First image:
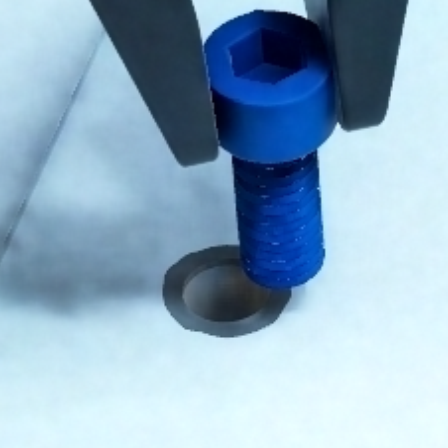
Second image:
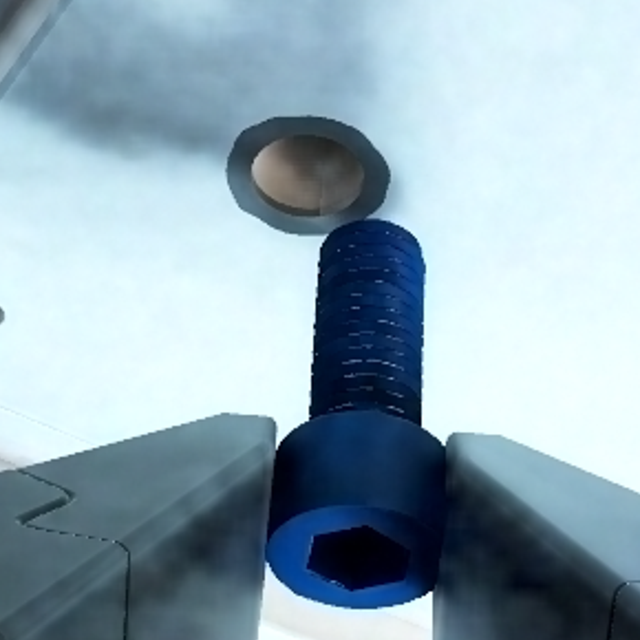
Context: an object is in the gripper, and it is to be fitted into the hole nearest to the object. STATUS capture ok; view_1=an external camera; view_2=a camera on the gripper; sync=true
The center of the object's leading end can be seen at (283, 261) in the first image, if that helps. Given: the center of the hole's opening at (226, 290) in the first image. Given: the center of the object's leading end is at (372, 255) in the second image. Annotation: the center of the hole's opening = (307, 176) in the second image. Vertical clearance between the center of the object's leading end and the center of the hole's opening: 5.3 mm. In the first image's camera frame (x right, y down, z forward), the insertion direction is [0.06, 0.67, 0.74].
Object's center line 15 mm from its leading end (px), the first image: (275, 157)
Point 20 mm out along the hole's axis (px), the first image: (214, 146)
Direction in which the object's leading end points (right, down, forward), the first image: [0.06, 0.64, 0.77]
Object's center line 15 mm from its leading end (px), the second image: (364, 409)
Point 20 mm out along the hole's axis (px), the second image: (294, 369)
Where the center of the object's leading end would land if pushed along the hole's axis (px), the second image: (374, 207)
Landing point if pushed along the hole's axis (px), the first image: (286, 298)

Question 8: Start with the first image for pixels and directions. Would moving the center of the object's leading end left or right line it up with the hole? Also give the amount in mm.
6 mm left

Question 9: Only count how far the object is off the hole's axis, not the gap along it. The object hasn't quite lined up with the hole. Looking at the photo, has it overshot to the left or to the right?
It has overshot to the right.

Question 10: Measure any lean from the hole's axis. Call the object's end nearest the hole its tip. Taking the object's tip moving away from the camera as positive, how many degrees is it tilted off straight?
2.6°

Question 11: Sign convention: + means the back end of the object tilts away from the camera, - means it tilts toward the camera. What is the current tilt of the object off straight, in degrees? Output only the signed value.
-2.6

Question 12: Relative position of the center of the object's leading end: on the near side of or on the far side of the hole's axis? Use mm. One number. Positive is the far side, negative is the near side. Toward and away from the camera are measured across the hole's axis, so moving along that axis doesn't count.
-2

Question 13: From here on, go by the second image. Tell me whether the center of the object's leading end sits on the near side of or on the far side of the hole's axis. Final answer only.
Far side

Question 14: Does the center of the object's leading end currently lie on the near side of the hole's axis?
No
